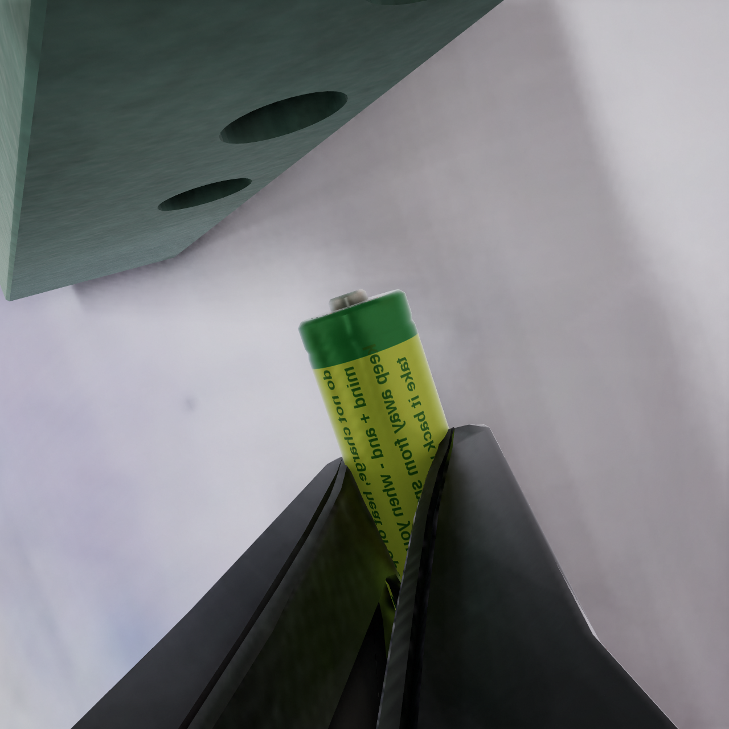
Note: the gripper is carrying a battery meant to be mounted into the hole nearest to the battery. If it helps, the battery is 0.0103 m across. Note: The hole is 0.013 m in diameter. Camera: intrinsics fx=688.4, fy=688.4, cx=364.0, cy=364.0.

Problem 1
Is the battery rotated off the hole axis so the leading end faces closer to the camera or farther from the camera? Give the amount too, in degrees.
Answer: 0 degrees
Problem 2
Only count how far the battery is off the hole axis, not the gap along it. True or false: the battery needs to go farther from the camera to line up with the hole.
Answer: True
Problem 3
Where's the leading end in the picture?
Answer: [345, 294]
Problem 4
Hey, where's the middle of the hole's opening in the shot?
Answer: [283, 119]
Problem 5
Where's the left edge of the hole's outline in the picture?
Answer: [219, 139]
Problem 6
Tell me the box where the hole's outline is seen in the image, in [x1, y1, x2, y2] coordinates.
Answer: [219, 91, 347, 143]
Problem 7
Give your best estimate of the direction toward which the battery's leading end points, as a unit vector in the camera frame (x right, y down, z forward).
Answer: [-0.32, -0.94, -0.13]
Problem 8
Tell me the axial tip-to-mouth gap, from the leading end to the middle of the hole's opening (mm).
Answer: 18 mm
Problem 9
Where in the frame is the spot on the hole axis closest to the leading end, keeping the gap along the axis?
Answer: [340, 294]
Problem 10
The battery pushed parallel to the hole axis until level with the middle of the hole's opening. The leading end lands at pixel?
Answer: [282, 99]
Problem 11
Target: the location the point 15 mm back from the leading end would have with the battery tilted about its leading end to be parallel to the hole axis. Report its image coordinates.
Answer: [395, 448]
